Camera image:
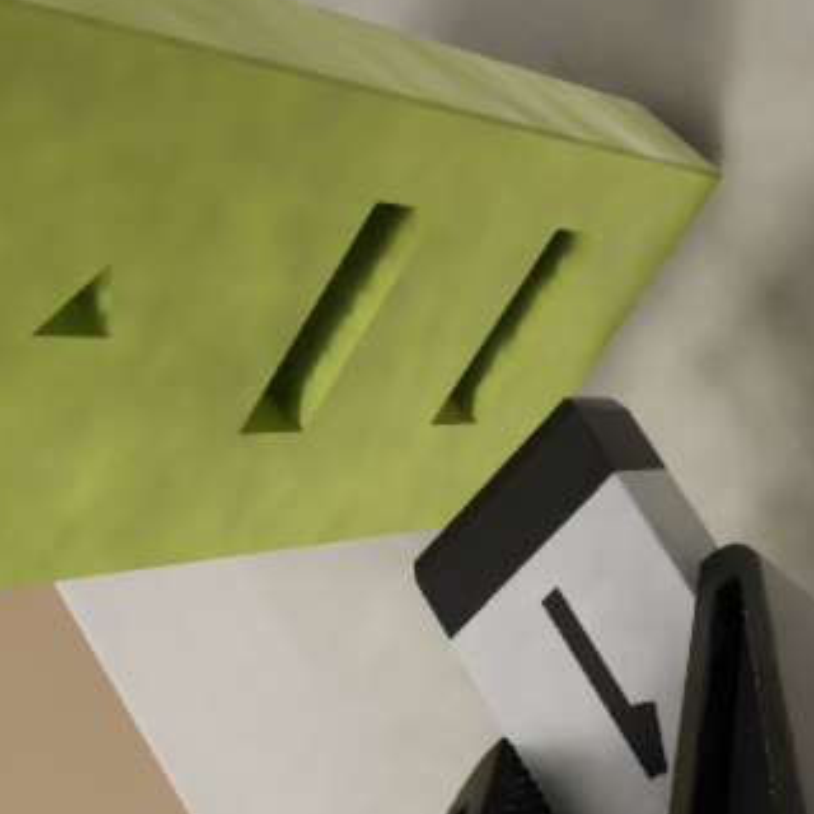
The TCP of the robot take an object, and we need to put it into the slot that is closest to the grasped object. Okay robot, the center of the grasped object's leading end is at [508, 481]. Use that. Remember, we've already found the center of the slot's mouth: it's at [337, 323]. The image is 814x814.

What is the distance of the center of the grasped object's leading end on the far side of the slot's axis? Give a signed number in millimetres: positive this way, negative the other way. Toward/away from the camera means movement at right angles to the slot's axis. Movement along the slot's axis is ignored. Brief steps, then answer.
Leading end at [508, 481], slot at [337, 323]
Gap along the axis ≈ 25.9 mm
Pushed straight in, it lands at [330, 308]
Its miss has a component of 15.3 px toward the camera
Scale that way ≈ 5.18 px/mm
Offset = 15.3 / 5.18 = 3.0 mm
So: -3.0

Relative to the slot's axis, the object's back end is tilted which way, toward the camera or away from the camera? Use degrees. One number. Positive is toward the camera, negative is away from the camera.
2

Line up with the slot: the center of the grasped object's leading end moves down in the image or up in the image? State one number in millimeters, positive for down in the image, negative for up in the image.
0.5

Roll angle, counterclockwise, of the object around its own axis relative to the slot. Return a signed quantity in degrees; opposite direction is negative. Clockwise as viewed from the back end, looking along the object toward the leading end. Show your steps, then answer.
Across its leading end, its midline runs from [433, 562] to [591, 392]
Matched to the slot, that would run from [424, 562] to [599, 393]
So it's rolled about 6° counterclockwise
So: 6

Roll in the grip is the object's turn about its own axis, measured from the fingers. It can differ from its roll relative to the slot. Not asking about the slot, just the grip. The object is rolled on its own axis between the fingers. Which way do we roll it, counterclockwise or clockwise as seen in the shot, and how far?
Clockwise, 7°

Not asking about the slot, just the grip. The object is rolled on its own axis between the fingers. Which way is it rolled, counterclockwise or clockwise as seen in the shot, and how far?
Counterclockwise, 7°

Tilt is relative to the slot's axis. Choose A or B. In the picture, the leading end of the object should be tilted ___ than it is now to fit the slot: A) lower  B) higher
A
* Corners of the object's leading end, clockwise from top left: [563, 392], [616, 392], [460, 559], [405, 565]
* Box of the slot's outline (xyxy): [238, 201, 438, 434]
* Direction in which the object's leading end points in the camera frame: [-0.52, -0.82, 0.26]
